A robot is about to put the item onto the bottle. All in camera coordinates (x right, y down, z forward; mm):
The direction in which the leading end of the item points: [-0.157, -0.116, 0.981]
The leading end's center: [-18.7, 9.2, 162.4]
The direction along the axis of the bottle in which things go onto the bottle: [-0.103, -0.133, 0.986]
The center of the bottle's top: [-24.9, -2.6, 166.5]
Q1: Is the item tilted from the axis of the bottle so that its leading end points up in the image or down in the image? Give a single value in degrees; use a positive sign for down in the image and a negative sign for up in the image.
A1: +1
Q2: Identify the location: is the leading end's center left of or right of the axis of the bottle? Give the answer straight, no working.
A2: right
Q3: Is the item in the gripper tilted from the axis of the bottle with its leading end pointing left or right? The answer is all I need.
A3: left
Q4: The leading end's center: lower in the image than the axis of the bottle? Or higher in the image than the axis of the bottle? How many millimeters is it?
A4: lower, 11.2 mm
